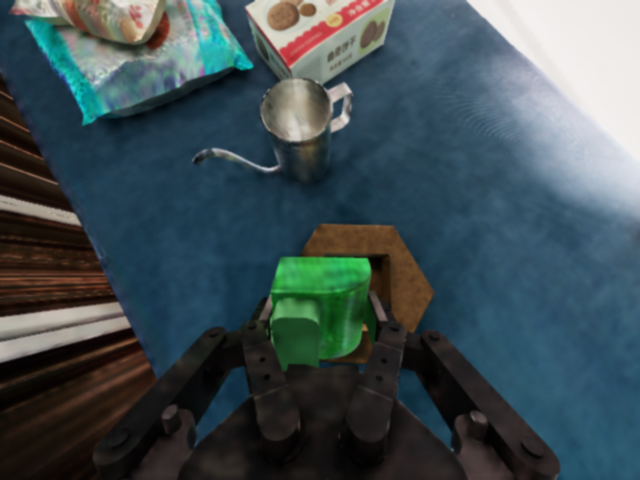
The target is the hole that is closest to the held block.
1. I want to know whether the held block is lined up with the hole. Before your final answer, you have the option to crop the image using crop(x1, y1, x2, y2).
crop(220, 170, 460, 410)
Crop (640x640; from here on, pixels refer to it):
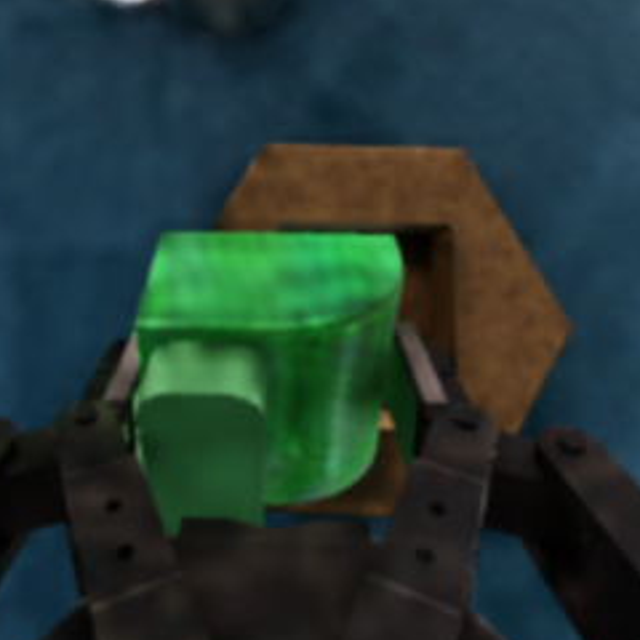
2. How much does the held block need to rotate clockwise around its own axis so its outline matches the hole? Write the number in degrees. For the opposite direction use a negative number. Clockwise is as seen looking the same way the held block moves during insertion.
0
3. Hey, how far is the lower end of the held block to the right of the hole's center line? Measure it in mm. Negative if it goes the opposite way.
-29.9
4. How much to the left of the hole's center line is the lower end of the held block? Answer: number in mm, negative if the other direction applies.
+29.9
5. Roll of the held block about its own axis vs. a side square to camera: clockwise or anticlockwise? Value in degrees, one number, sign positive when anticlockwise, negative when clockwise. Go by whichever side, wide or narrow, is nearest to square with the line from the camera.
-1
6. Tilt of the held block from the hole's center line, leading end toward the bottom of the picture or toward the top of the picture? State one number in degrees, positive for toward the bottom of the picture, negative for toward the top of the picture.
-39
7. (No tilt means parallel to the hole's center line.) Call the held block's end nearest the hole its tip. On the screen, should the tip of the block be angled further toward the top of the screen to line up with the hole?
No
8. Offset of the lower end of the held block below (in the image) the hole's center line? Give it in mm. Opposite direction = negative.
-0.6
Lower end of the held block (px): [275, 326]
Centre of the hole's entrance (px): [363, 321]
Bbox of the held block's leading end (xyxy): [160, 227, 396, 406]
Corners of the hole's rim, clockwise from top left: [273, 219], [452, 224], [458, 431], [268, 424]
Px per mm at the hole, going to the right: 2.9
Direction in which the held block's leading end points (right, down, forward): [0.02, -0.50, 0.87]
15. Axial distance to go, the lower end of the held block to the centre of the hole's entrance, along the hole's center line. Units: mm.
Unclear when looking along the axis: probably 26 to 48 mm. A side view would help.
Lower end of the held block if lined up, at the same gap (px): [378, 328]
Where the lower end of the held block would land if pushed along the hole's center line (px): [275, 319]
